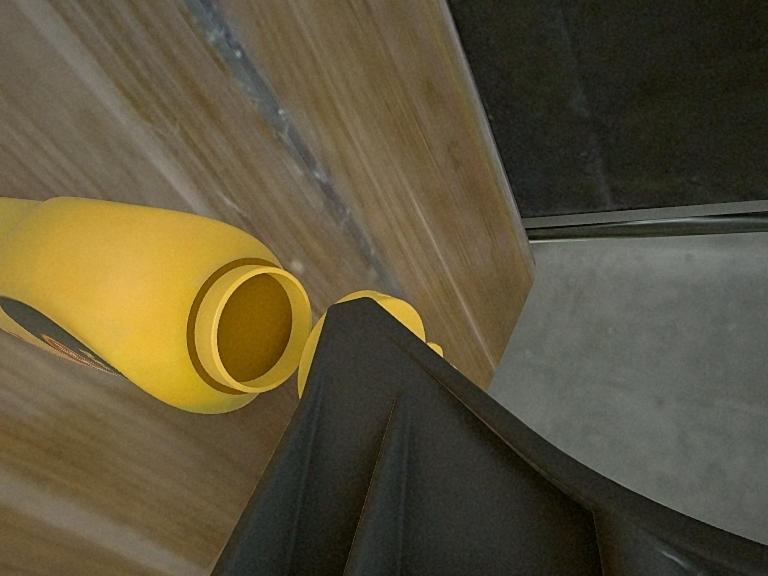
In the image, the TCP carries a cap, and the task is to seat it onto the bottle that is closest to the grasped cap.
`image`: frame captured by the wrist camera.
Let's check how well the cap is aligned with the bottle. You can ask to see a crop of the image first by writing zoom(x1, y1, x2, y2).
zoom(190, 180, 510, 500)
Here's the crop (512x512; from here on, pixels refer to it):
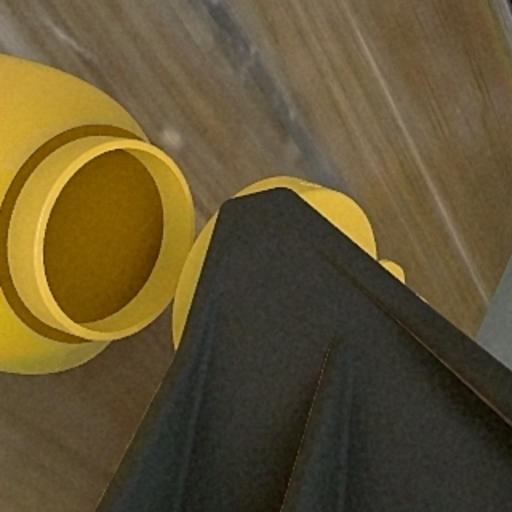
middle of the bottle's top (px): (123, 240)
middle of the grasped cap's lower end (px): (262, 287)
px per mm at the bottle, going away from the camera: 4.4
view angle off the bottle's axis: 41 degrees
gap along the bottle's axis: 0.0202 m
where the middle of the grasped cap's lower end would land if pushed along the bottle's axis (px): (183, 268)
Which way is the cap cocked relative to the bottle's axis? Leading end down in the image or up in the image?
up
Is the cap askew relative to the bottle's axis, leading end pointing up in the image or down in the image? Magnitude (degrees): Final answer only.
9 degrees up
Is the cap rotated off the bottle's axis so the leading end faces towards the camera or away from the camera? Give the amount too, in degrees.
1 degree away
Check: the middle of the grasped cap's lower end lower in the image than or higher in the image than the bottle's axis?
lower
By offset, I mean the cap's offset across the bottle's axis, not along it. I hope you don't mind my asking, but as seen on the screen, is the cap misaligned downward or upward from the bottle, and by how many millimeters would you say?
Downward, 2.5 mm
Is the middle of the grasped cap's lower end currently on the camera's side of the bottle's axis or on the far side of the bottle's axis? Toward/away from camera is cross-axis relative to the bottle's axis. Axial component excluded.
far side
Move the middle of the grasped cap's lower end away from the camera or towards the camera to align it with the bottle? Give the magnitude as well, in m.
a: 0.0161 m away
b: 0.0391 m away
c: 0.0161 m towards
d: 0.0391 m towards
c
